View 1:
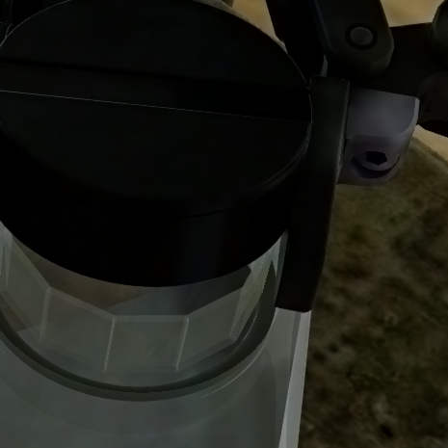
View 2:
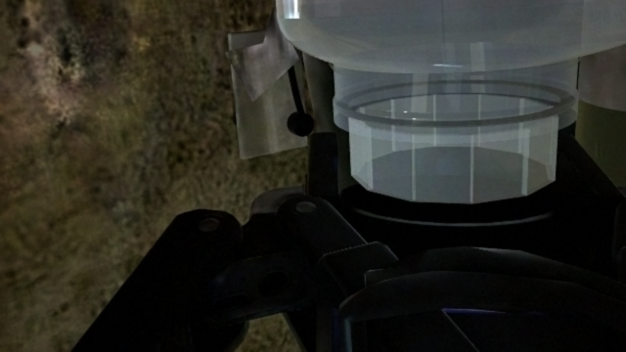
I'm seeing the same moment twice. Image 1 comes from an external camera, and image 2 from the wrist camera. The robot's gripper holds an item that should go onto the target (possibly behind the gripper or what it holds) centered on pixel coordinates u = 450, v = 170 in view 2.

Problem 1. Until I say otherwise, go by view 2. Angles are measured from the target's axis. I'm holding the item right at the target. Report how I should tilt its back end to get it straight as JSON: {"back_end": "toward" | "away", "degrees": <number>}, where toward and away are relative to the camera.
{"back_end": "away", "degrees": 7}
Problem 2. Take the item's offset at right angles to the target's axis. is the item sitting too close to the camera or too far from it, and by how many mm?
too close to the camera, 4 mm
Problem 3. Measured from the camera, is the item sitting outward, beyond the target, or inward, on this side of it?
Inward
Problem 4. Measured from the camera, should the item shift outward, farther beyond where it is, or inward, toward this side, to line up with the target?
Outward
